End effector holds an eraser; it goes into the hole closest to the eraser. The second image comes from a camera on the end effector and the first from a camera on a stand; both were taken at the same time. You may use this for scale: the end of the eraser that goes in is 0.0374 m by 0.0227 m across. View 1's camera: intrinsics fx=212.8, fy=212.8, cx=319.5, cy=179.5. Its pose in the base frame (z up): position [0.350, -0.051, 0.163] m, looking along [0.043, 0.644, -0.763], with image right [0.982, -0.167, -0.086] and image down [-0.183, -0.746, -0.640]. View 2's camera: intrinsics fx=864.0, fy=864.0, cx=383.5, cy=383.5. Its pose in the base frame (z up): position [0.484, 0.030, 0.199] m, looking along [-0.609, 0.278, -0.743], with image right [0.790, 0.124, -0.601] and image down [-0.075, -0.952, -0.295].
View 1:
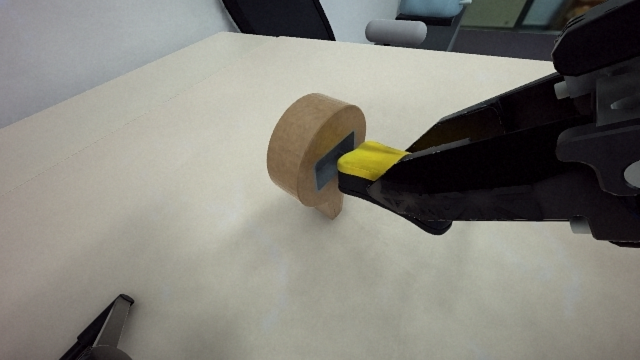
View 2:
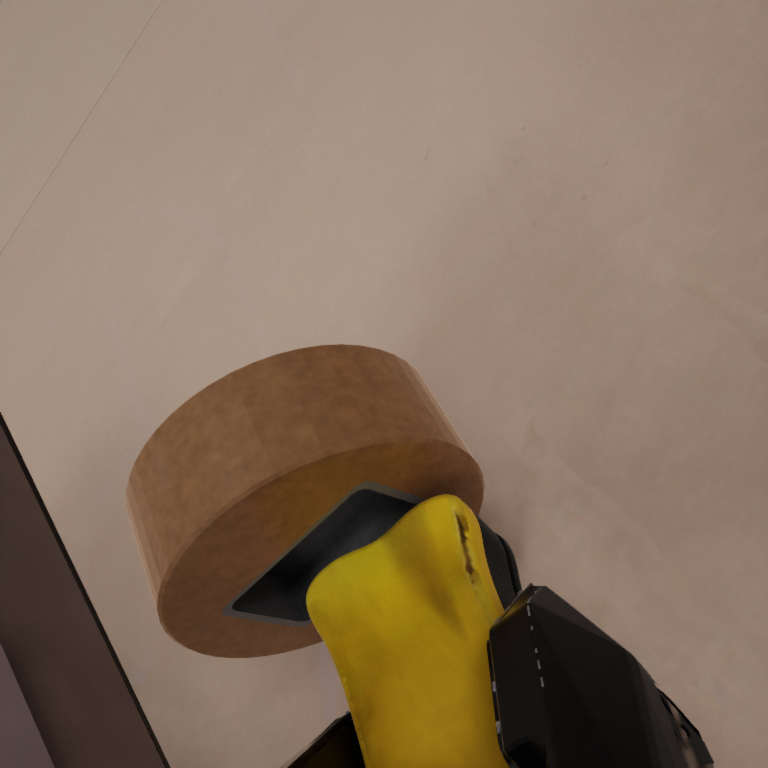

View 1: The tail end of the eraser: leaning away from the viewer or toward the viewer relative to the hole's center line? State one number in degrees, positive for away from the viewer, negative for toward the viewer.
-9

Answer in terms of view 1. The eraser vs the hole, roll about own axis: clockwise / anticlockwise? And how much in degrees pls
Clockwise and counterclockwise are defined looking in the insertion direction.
Clockwise, 11°

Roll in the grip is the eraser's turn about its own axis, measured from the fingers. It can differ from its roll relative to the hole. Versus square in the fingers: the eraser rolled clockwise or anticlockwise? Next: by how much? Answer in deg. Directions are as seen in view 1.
Clockwise, 3°

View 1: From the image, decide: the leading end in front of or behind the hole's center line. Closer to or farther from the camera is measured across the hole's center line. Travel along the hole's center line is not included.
Behind

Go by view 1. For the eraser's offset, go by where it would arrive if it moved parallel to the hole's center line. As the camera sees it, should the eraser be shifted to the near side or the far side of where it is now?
the near side

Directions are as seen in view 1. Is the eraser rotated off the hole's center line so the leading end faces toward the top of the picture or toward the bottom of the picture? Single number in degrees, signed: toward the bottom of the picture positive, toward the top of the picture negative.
7

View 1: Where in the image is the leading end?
(350, 163)

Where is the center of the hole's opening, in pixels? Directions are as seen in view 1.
(336, 160)

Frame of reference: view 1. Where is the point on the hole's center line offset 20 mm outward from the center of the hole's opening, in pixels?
(363, 174)

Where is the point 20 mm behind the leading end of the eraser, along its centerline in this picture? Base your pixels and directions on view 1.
(377, 172)

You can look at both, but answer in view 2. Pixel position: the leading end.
(400, 553)

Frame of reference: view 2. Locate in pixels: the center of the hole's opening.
(332, 559)

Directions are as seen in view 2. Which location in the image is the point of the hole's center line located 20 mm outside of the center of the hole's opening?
(372, 646)

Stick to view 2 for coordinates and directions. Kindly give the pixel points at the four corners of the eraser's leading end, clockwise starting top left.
(305, 573), (437, 483), (489, 534), (366, 615)

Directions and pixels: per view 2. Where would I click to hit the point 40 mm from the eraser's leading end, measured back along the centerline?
(472, 736)

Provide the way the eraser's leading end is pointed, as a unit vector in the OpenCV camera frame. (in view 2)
[-0.29, -0.62, 0.73]

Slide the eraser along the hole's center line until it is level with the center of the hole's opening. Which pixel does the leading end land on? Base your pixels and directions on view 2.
(391, 536)

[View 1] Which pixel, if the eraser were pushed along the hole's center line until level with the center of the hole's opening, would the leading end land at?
(345, 161)
